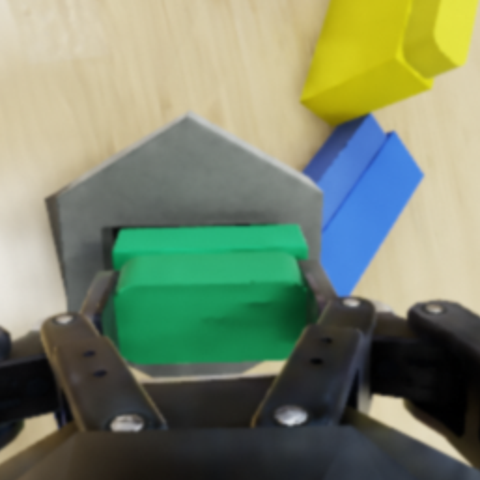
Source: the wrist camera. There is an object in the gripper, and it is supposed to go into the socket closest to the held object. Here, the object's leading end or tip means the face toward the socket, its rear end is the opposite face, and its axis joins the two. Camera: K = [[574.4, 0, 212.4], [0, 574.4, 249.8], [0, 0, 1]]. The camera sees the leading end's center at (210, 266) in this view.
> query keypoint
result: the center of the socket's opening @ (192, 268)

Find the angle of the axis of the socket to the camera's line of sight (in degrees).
19°
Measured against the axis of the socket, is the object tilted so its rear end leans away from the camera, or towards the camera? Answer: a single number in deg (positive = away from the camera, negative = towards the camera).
7
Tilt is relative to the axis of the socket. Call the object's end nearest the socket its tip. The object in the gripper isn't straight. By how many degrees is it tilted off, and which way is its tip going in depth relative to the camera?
7°, tip toward the camera
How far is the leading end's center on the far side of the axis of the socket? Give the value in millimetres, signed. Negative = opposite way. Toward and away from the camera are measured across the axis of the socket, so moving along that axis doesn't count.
-3
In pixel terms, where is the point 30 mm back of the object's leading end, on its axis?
(211, 308)
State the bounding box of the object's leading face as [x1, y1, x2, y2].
[119, 224, 299, 306]
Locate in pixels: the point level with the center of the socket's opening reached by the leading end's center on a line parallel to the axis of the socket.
(210, 260)
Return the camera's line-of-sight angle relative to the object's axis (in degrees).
26°
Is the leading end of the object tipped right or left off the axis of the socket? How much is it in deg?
Left, 1°
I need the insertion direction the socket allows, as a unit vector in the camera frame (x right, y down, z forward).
[-0.01, -0.30, 0.95]
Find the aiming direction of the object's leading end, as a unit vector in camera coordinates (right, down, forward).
[-0.02, -0.41, 0.91]
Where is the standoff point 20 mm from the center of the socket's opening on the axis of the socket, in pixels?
(190, 288)
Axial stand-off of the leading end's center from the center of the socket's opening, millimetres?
7 mm
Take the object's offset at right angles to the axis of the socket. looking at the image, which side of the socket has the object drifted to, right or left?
right
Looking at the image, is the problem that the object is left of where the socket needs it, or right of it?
It's right of it.
